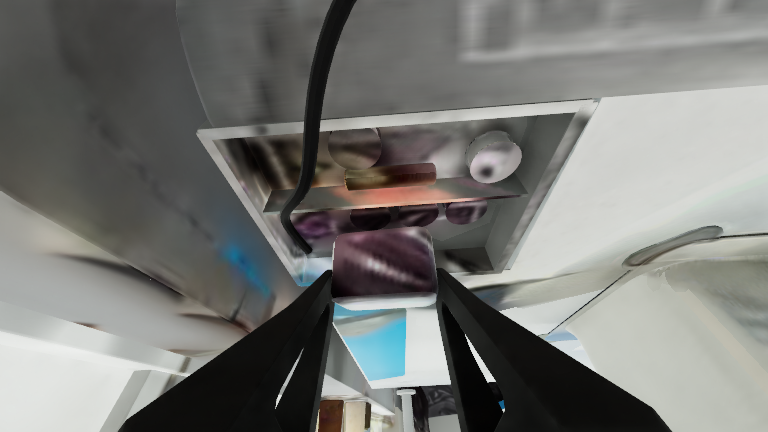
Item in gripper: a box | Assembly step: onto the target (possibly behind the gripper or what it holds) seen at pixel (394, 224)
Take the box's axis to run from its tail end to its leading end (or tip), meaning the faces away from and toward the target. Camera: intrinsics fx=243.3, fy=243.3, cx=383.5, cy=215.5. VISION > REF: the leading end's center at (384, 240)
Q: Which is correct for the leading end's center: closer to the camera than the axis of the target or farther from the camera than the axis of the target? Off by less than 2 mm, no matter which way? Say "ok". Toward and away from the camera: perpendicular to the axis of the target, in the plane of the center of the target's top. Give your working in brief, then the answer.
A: Leading end at (384, 240), target at (394, 224)
Gap along the axis ≈ 14.9 mm
Pushed straight on, it lands at (383, 219)
Its miss has a component of 5.6 px closer to the camera
Scale that way ≈ 1.17 px/mm
Offset = 5.6 / 1.17 = 4.8 mm
So: closer
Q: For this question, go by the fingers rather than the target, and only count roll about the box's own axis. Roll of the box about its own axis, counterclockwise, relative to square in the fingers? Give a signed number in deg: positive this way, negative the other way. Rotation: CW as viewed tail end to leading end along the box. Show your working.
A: Across its leading end, its midline runs from (341, 244) to (428, 236)
Square in the fingers, that would run from (340, 241) to (427, 239)
So it's rolled about 10° counterclockwise
So: 10
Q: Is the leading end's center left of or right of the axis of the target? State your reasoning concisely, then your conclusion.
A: Leading end at (384, 240), target at (394, 224)
Gap along the axis ≈ 14.9 mm
Pushed straight on, it lands at (383, 219)
Its miss has a component of 10.6 px left
Scale that way ≈ 1.75 px/mm
Offset = 10.6 / 1.75 = 6.1 mm
So: left
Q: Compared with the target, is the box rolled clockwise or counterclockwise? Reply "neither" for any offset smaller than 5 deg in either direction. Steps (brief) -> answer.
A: Across its leading end, its midline runs from (341, 244) to (428, 236)
Matched to the target, that would run from (340, 242) to (428, 238)
So it's rolled about 7° counterclockwise
So: counterclockwise
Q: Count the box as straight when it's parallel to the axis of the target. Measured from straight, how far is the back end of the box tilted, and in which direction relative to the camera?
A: 13°, away from the camera
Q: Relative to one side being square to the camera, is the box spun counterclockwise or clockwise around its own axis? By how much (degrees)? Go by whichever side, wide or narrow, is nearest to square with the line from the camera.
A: counterclockwise, 9 deg
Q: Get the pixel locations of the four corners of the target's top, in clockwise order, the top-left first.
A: (272, 193), (514, 176), (485, 247), (307, 258)
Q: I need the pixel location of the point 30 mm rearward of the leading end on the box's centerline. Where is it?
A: (385, 299)
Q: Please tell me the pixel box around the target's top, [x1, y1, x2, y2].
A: [272, 176, 514, 258]
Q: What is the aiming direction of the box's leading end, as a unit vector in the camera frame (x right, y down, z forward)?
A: [-0.02, -0.86, 0.51]
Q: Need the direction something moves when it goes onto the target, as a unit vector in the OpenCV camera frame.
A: [-0.04, -0.73, 0.68]
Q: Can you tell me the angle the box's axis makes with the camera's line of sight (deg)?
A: 65 deg
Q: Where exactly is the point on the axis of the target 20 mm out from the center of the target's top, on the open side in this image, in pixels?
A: (396, 252)
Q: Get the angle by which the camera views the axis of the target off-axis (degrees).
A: 49 deg
